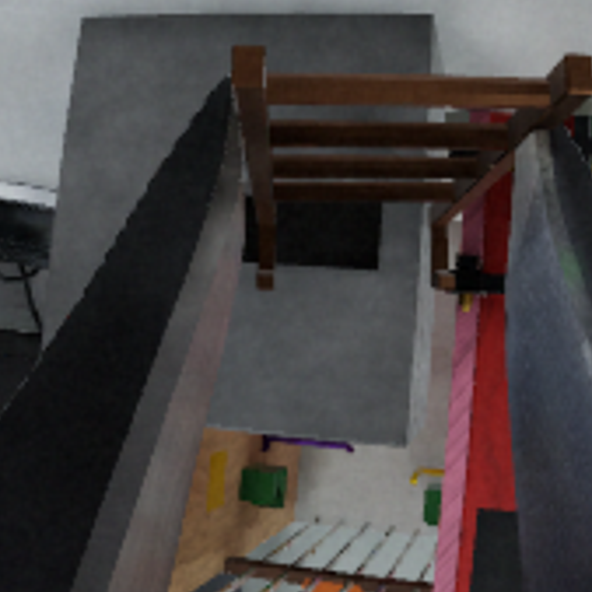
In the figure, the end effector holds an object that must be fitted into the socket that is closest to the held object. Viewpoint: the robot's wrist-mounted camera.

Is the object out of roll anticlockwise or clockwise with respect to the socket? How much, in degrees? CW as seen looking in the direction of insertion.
anticlockwise, 4.7°
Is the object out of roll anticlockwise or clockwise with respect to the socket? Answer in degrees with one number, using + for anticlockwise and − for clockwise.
+4.7
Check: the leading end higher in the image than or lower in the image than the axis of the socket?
lower
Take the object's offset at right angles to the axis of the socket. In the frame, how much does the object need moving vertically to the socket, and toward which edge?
7.3 mm, toward the top edge
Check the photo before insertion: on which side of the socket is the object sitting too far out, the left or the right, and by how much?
The right, 14.2 mm
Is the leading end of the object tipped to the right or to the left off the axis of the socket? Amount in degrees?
left, 13.1°
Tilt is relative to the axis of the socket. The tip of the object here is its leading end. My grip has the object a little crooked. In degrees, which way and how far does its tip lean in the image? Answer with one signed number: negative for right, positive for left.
13.1°
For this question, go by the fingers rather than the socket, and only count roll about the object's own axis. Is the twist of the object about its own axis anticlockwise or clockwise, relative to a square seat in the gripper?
anticlockwise
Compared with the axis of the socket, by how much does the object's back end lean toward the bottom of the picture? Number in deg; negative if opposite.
-0.9
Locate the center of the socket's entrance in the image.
[290, 219]
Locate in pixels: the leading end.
[352, 247]
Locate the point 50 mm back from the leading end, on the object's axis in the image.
[382, 194]
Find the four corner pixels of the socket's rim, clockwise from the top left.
[208, 170], [384, 178], [378, 270], [200, 259]
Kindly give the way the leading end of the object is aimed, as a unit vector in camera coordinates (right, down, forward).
[-0.05, 0.17, 0.98]
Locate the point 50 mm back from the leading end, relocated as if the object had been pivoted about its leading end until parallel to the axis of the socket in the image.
[291, 201]
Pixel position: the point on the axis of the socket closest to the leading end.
[276, 209]
